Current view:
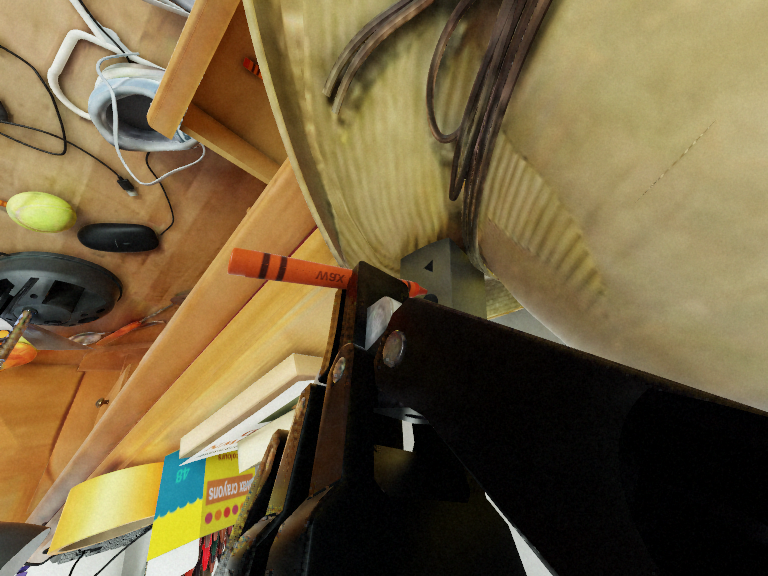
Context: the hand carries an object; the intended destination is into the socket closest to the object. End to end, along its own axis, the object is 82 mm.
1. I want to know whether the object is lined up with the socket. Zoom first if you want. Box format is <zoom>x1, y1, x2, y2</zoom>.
<zoom>380, 230, 480, 330</zoom>
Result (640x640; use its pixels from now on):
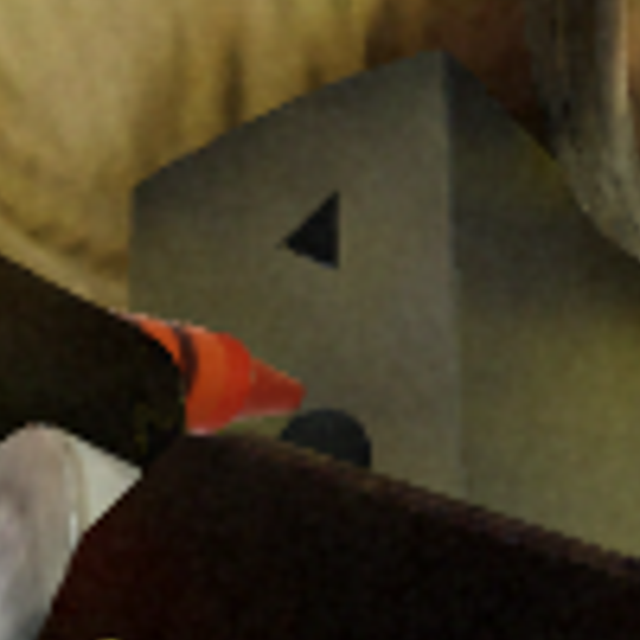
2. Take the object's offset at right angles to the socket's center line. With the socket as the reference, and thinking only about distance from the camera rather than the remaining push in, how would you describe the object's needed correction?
Further from the camera
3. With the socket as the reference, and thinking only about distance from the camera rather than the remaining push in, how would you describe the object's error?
Closer to the camera than the target
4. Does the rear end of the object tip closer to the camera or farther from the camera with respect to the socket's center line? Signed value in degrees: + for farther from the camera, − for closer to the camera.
-2
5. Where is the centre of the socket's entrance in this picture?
(319, 459)
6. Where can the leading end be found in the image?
(294, 396)
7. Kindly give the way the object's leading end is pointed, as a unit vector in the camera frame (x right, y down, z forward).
[0.74, 0.11, 0.67]
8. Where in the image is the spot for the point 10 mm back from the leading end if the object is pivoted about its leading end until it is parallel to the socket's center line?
(206, 375)
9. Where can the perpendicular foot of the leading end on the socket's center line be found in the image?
(257, 446)
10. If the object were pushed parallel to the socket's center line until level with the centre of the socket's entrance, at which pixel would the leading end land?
(355, 412)
